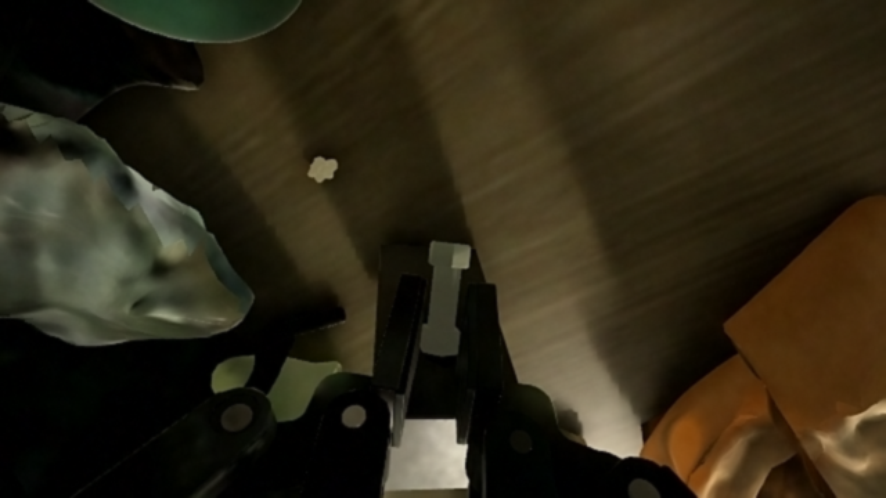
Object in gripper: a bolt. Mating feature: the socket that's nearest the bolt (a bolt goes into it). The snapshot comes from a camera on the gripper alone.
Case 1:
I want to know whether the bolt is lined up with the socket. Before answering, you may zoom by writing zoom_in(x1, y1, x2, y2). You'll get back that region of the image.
zoom_in(340, 200, 550, 410)
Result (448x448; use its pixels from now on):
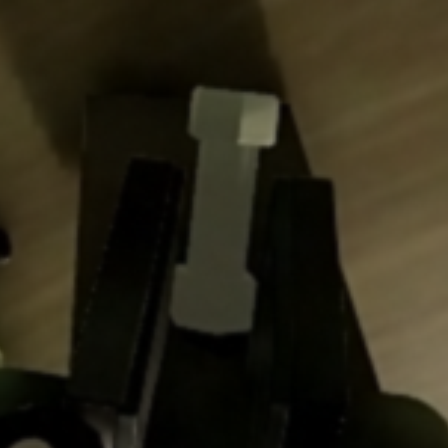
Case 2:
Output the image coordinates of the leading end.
(209, 322)
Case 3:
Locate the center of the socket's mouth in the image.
(220, 323)
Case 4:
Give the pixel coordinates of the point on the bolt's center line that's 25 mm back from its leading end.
(231, 128)
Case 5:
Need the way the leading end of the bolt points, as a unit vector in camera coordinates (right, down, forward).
[-0.11, 0.99, 0.01]
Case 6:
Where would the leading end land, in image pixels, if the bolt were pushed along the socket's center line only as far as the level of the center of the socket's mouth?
(206, 340)
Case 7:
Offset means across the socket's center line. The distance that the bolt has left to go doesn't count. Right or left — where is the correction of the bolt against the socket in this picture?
Right
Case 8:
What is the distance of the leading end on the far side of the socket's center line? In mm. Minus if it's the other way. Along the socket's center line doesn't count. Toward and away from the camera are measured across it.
-3.6
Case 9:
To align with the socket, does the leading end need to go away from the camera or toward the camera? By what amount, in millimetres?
away, 3.6 mm
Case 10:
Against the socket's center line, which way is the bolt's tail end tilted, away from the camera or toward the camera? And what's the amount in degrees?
away, 30°
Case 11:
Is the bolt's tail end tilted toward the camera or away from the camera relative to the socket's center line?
away
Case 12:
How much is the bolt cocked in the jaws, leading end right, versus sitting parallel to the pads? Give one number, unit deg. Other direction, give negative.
0
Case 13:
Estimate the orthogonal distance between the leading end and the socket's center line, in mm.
3.9 mm
